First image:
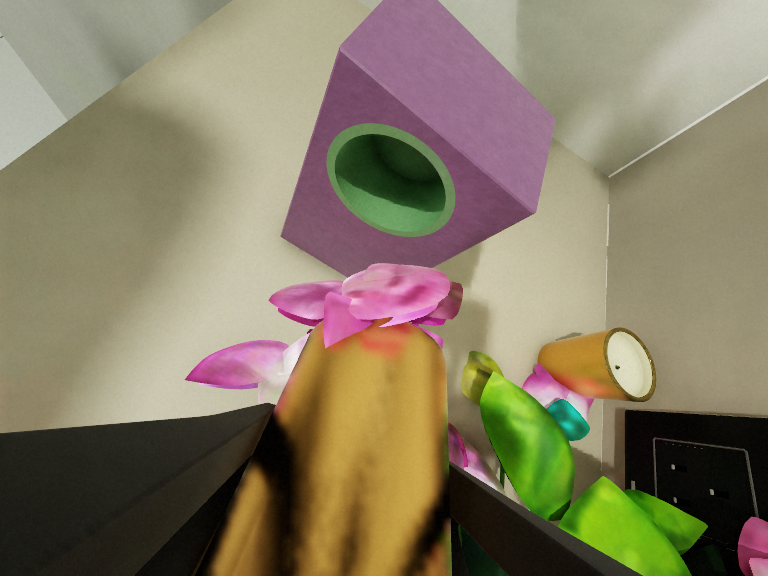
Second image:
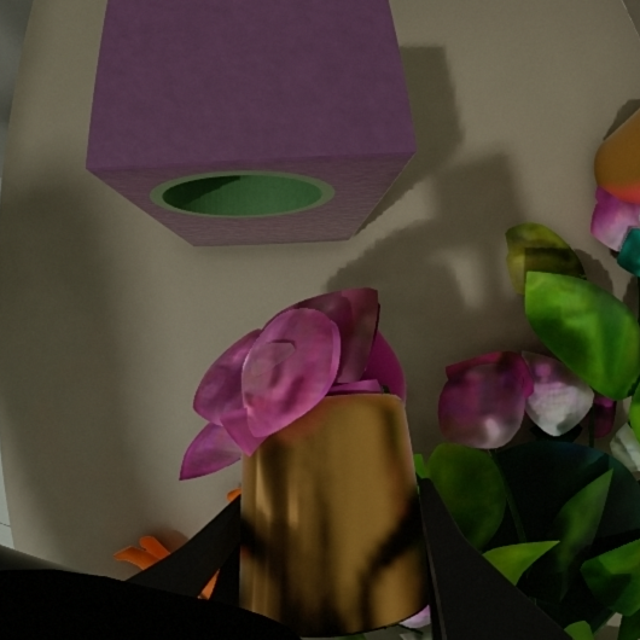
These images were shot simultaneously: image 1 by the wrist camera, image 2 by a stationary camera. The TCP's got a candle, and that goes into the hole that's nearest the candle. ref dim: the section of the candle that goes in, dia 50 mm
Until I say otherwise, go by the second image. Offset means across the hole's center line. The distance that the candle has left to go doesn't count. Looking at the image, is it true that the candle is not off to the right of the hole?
No
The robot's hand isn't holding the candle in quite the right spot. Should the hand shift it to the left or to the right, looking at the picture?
It should shift it to the left.
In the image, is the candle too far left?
No
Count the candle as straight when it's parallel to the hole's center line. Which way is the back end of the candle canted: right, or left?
It's canted right.
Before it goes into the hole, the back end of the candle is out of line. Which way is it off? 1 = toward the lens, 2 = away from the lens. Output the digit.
1
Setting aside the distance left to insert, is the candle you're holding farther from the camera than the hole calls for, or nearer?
Nearer
